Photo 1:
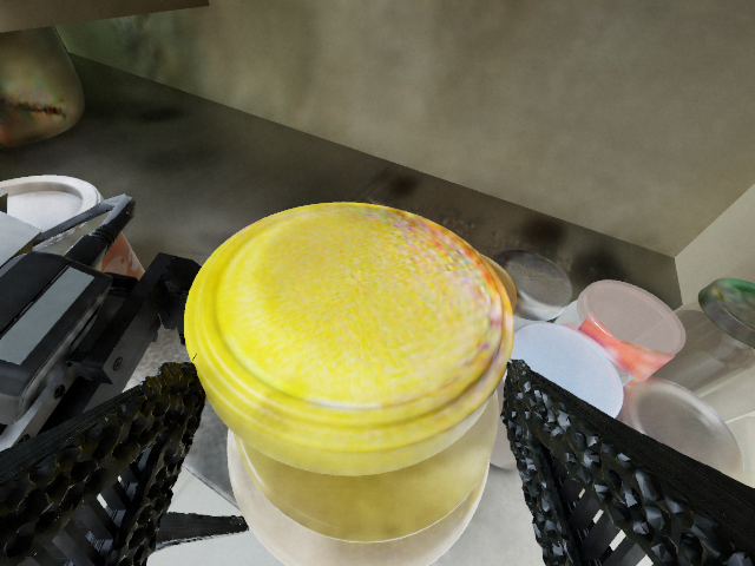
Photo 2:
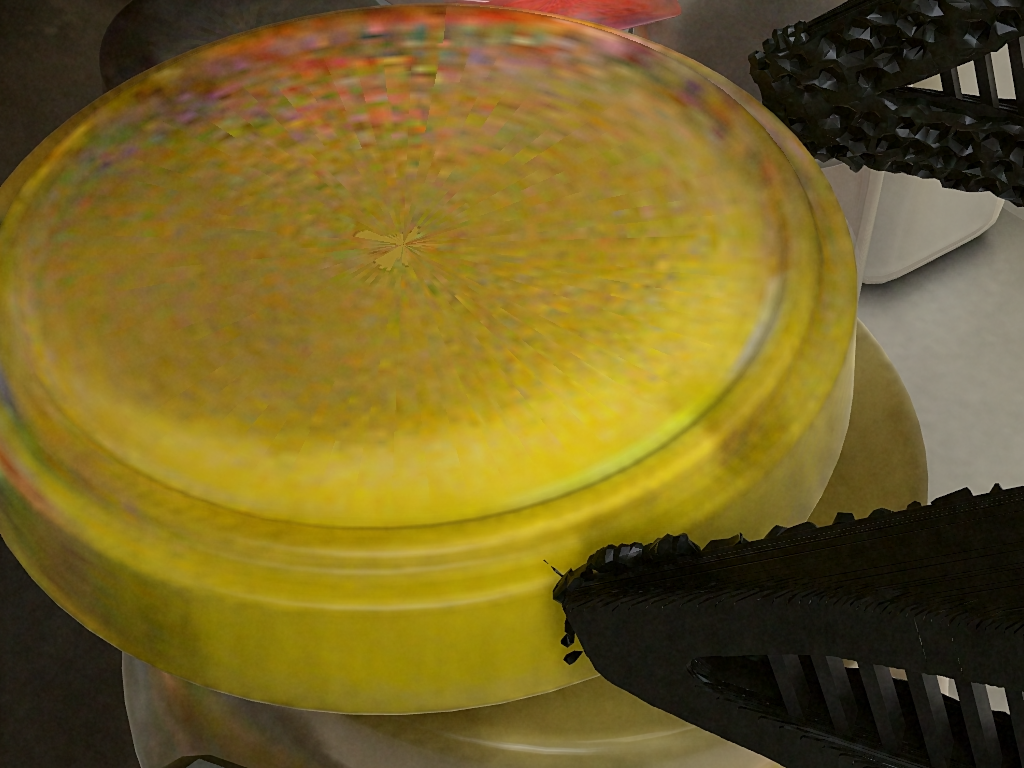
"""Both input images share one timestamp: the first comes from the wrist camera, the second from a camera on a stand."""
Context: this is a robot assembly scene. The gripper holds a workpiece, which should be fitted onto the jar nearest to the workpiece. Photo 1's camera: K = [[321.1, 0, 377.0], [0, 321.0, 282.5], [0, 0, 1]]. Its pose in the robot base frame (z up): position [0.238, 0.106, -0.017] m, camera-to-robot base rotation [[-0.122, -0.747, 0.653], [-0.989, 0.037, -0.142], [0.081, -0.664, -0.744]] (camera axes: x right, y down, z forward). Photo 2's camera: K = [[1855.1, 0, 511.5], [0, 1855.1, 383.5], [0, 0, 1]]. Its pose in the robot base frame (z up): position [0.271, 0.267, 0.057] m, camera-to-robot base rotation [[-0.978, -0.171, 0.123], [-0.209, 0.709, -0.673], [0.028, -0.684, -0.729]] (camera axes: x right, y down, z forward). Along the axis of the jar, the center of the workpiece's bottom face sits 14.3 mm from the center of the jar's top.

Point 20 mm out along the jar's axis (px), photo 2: (547, 329)
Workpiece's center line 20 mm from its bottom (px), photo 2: (402, 244)
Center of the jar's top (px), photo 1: (366, 370)
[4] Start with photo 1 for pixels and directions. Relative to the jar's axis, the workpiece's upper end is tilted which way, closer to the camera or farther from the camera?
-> Farther
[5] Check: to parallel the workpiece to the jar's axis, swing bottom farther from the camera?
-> Yes
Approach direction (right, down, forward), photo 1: [-0.08, 0.66, 0.74]
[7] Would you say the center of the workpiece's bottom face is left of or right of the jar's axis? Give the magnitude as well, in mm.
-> Left, 6.5 mm
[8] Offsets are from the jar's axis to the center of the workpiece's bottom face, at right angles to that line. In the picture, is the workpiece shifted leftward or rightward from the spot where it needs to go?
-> It's shifted leftward.
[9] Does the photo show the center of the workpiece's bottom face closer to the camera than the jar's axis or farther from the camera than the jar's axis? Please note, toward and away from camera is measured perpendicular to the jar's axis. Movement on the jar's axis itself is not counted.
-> Farther
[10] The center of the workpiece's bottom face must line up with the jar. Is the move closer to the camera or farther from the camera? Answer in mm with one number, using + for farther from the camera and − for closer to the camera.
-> -16.8
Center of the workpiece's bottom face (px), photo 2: (413, 356)
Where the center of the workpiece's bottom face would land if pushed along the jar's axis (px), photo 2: (414, 426)
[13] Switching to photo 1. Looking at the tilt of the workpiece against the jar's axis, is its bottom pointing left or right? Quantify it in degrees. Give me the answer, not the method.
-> Left, 0.6°
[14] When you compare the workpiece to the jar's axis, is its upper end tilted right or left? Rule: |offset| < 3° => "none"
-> none
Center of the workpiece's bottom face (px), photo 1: (355, 315)
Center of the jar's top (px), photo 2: (541, 428)
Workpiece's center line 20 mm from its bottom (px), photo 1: (357, 280)
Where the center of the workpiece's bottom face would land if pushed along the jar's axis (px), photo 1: (354, 334)
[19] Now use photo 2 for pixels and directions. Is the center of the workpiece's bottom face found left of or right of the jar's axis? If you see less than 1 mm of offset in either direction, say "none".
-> Left
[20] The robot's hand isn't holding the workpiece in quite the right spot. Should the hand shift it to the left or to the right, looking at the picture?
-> It should shift it to the right.
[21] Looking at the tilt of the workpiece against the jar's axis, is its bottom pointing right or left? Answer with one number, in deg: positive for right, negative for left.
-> 3.3
